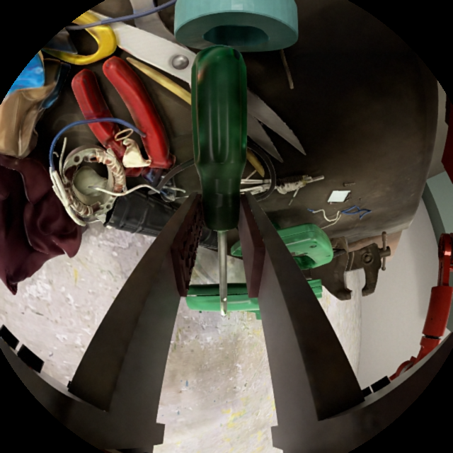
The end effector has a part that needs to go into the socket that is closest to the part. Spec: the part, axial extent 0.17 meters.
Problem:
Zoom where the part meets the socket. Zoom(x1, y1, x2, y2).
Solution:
zoom(120, 0, 360, 240)
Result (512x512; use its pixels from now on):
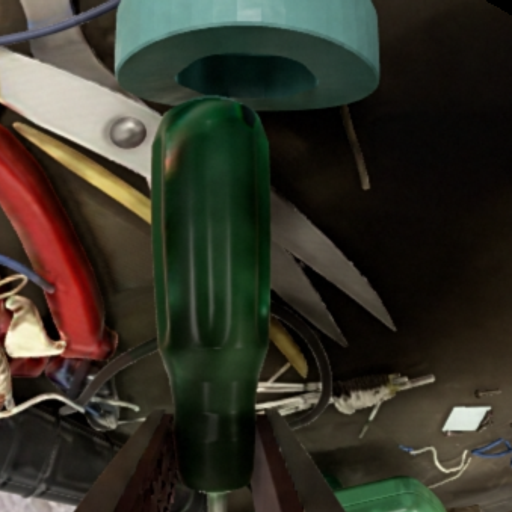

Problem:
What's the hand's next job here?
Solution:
Swing the part's tail end 17° away from the viewer, pivoting on its leading end. Shift the part 8 mm to the right and 9 mm toward the viewer. Then slide it straight in.
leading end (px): (210, 108)
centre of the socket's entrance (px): (247, 78)
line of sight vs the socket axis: 67°
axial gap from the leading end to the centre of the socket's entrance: 5 mm
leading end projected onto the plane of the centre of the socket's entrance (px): (210, 90)
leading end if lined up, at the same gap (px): (247, 97)
